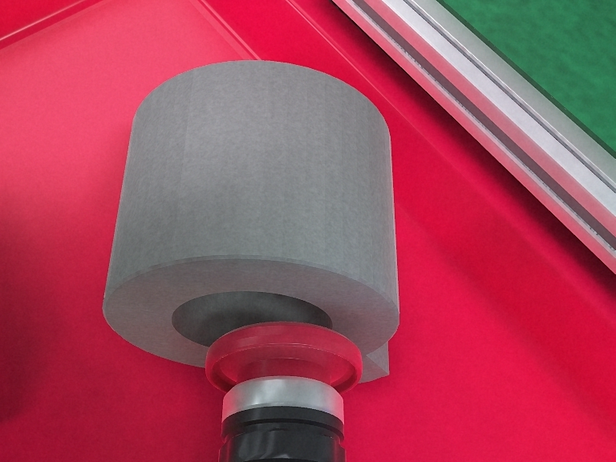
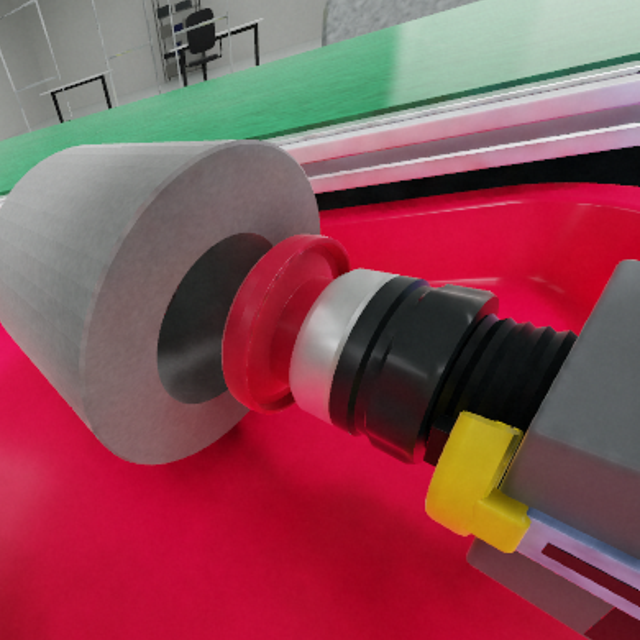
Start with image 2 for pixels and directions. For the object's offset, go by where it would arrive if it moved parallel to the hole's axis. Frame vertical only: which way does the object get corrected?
Toward the bottom

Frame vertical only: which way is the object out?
Toward the top

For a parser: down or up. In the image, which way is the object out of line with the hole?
up

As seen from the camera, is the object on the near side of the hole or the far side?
far

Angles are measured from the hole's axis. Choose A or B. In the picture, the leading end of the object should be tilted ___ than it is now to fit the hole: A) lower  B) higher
B

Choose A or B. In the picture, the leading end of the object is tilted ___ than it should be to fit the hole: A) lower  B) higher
A

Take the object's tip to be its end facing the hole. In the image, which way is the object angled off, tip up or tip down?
Tip down

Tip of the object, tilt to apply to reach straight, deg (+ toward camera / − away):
2°
